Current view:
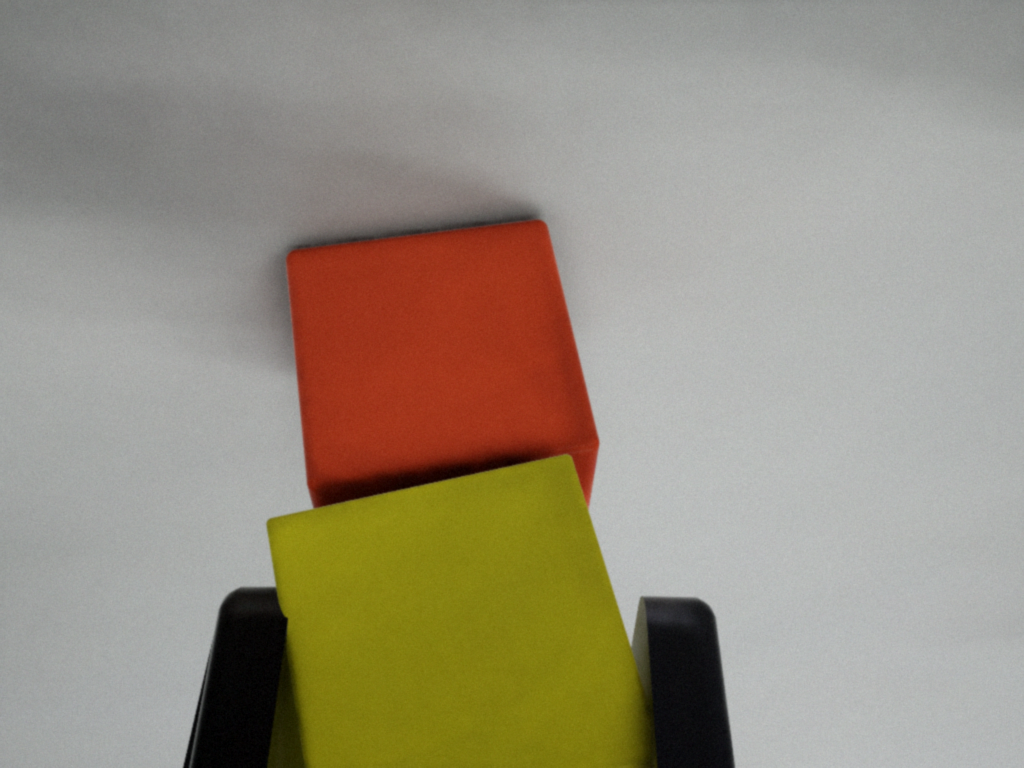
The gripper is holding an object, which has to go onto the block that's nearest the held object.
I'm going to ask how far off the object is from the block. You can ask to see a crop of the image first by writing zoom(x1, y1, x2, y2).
zoom(90, 158, 700, 768)
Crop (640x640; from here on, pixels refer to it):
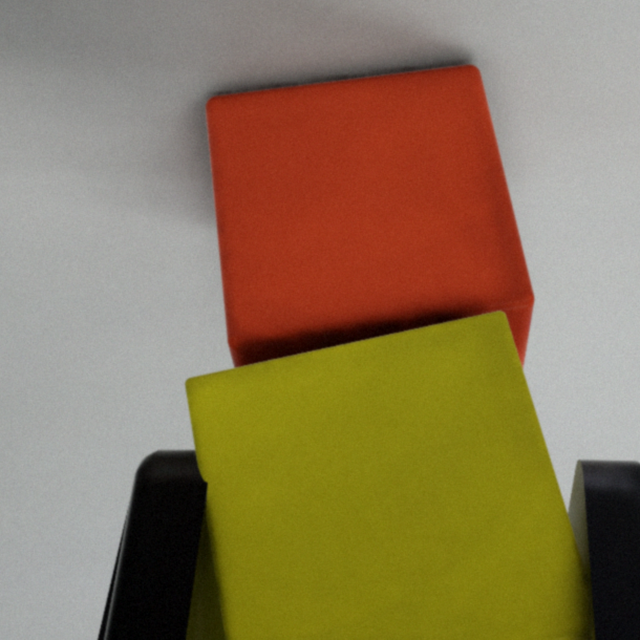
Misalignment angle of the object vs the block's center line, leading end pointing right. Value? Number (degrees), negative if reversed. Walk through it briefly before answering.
Leading end at (354, 410)
20 mm back along its center line: (399, 606)
If it were straight, that would be at (387, 609)
The difference has a component of 13.0 px right
At about 11.01 px/mm, that's 13.0 / 11.01 = 1.2 mm
Its tail end leans asin(1.2 / 20) = 3° that way, so its leading end points left
Answer: -3
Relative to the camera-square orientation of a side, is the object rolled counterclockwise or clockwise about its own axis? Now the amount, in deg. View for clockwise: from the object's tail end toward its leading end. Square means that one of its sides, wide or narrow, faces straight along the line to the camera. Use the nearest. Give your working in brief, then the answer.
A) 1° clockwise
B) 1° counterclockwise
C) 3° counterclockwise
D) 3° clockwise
Across its leading end, its midline runs from (207, 442) to (496, 378)
Square to the camera, that would run from (208, 445) to (496, 375)
So it's rolled about 3° clockwise
Answer: D
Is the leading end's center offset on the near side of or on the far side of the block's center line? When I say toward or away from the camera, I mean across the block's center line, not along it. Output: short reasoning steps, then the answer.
Leading end at (354, 410), block at (387, 391)
Gap along the axis ≈ 3.6 mm
Pushed straight on, it lands at (348, 377)
Its miss has a component of 21.3 px to the near side
Scale that way ≈ 4.18 px/mm
Offset = 21.3 / 4.18 = 5.1 mm
Answer: near side
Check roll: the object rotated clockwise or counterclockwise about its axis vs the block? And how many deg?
0°
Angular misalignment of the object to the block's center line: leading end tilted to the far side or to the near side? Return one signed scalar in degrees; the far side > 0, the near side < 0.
0
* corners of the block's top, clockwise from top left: (227, 350), (539, 301), (517, 425), (259, 468)
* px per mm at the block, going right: 9.6
